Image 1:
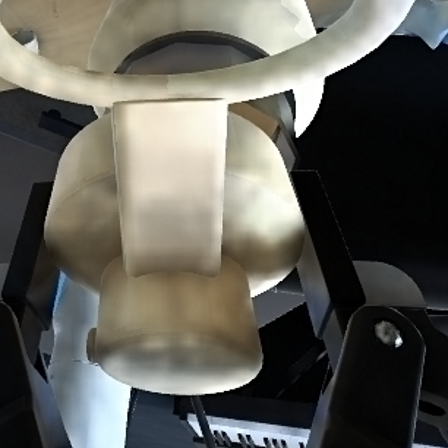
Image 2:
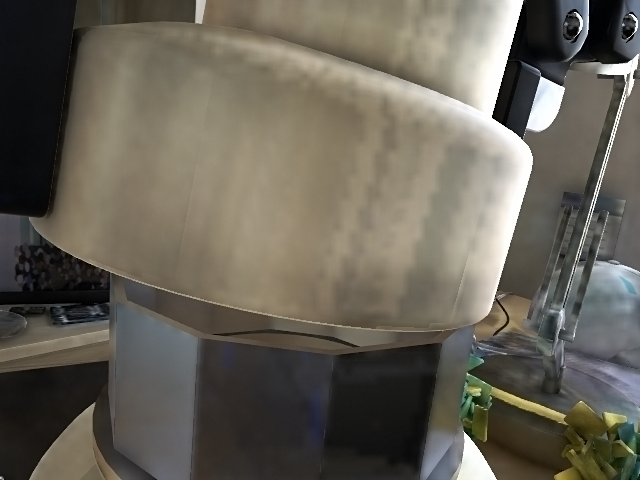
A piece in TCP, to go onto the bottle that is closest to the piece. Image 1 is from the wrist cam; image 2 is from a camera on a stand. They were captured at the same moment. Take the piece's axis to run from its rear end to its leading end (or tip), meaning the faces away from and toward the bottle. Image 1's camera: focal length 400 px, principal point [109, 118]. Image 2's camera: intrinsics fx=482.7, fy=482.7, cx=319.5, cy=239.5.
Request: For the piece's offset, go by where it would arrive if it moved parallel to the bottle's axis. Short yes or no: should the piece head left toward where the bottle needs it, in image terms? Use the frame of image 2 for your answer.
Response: No
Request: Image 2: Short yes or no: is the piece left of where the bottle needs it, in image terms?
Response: Yes
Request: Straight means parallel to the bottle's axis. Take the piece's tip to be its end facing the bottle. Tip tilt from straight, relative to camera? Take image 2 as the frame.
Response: 3° toward the camera.
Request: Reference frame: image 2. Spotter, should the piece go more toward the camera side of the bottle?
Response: No
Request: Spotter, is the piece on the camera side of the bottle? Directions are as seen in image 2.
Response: Yes
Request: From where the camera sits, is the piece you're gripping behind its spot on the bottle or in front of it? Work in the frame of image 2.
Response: In front
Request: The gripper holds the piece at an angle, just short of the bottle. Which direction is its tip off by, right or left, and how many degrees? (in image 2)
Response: Left, 7 degrees
